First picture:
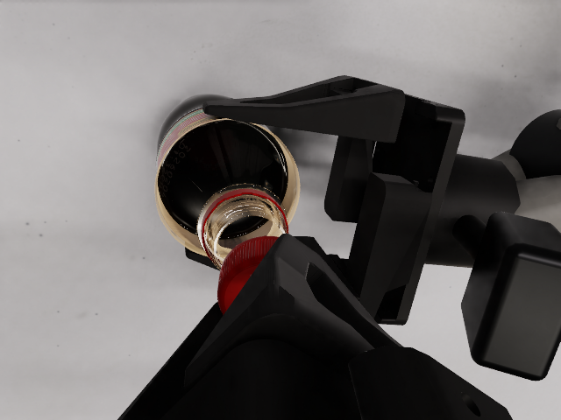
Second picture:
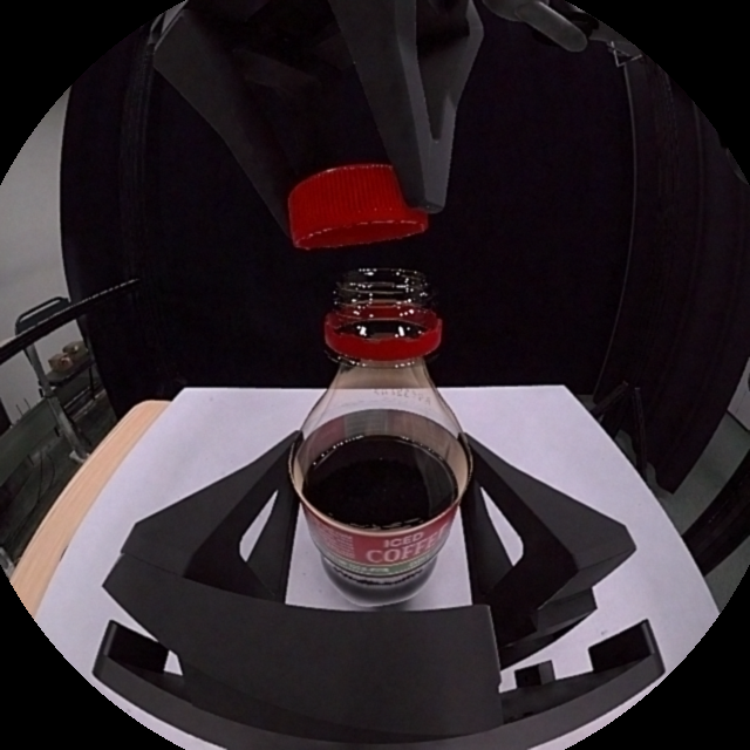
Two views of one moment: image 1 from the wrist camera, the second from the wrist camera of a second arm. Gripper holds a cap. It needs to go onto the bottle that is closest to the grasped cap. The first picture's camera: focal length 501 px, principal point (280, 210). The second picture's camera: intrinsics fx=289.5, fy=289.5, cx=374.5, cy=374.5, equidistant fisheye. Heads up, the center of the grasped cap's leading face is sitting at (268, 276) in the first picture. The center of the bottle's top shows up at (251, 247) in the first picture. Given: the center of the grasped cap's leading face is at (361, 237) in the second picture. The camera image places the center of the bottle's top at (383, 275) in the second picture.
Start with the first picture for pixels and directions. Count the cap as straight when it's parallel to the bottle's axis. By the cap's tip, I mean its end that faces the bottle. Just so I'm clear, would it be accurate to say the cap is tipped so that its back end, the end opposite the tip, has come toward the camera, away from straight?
No
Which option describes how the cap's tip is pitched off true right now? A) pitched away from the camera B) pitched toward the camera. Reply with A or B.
B
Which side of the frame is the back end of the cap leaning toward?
Left
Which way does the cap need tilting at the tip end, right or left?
Left
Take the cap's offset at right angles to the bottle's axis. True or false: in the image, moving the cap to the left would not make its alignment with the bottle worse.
True
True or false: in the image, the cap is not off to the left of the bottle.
True
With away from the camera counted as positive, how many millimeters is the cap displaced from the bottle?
6.7 mm
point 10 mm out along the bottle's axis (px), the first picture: (256, 261)
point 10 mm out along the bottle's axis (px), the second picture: (383, 235)
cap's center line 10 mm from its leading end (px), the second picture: (355, 195)
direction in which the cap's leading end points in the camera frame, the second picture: [0.13, 0.94, 0.33]
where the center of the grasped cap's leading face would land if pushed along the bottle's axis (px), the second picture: (361, 279)
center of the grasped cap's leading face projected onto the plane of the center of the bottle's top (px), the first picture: (262, 262)
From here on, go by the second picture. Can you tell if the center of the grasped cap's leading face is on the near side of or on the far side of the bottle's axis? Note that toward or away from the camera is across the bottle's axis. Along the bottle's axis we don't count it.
near side
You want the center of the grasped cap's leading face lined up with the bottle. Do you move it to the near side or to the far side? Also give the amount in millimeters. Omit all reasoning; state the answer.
4.6 mm to the far side
